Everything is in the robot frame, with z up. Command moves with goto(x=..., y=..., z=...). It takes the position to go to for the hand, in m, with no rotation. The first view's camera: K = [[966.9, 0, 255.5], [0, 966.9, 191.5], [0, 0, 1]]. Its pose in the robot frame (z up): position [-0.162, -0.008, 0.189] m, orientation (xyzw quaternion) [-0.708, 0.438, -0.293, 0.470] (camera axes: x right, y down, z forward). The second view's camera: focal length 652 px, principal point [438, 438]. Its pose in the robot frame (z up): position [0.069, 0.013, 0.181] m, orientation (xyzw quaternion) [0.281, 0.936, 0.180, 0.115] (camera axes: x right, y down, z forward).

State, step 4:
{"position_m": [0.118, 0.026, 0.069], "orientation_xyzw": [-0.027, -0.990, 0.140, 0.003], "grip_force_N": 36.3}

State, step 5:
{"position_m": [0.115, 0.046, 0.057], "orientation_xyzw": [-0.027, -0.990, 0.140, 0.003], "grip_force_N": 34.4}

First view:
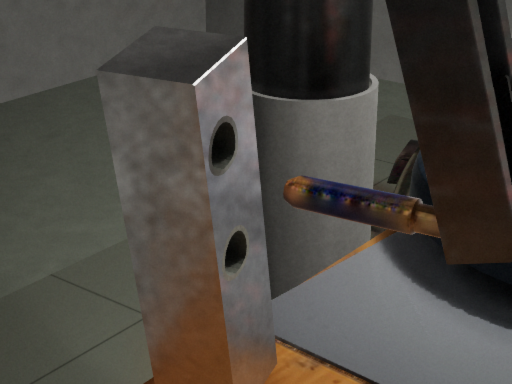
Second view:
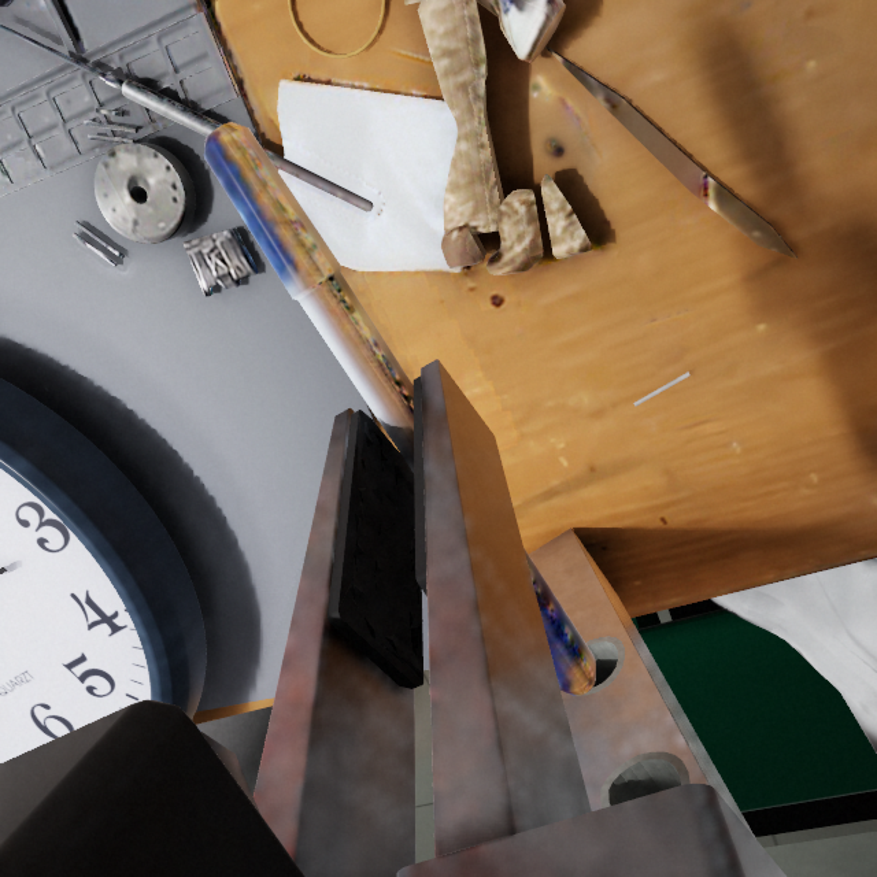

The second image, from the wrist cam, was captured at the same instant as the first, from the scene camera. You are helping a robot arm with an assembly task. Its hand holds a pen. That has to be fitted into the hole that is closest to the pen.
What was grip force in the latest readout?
34.4 N
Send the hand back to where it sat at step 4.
goto(x=0.118, y=0.026, z=0.069)
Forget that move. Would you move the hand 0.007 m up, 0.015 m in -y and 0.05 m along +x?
goto(x=0.165, y=0.031, z=0.064)
